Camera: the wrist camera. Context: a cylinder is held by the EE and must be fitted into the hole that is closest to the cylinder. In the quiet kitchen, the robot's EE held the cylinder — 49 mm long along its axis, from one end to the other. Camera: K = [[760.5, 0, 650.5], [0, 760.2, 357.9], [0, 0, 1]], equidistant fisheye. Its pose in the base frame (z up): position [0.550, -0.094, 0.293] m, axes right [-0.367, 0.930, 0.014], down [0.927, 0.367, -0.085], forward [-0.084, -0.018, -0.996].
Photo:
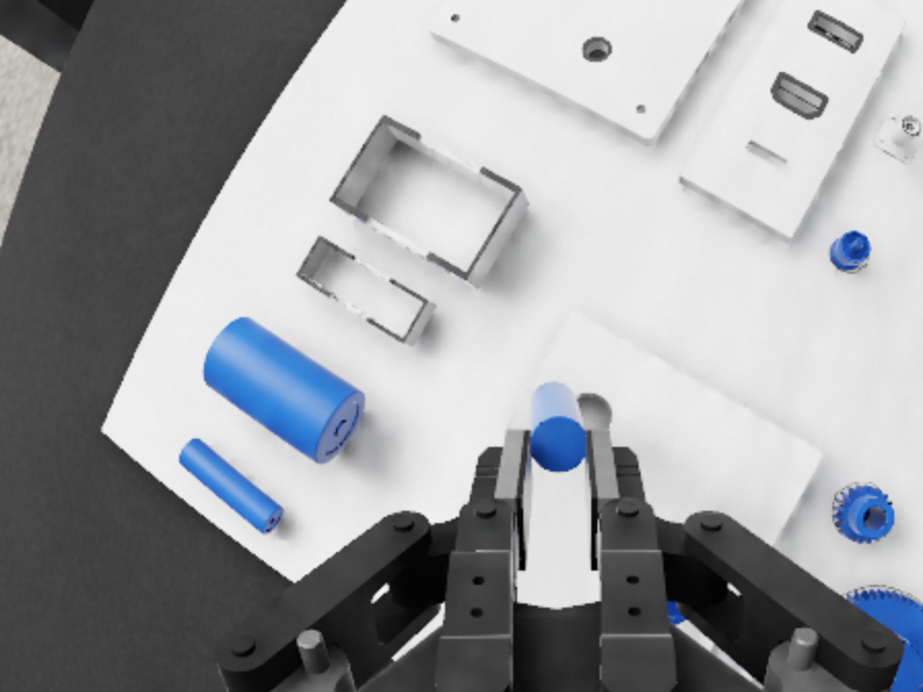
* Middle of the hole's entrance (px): [588, 416]
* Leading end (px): [553, 405]
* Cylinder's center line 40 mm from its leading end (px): [557, 436]

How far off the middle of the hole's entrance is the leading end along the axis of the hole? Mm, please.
Can't tell exactly from nearly end-on: roughly 0 to 29 mm. A look from the side would settle it.
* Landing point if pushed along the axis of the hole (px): [559, 406]

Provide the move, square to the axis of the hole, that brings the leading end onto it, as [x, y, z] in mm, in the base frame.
[-0.6, 11.1, 0.0]

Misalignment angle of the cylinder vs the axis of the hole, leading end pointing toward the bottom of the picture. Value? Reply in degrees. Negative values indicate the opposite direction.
-14.0

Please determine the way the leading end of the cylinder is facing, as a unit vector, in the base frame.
[-0.17, -0.22, -0.96]

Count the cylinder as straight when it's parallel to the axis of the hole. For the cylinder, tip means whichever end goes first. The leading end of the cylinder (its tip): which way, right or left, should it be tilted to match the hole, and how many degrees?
Right, 8.1°

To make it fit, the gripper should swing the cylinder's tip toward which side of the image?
Right

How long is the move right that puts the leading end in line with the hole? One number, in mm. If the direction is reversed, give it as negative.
+10.5

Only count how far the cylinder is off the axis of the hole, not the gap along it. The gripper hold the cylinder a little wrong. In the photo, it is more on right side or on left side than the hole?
Left side

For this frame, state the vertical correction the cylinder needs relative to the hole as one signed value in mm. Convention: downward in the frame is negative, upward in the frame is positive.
-3.5 mm

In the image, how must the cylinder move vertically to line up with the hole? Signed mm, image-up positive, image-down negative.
-3.5 mm
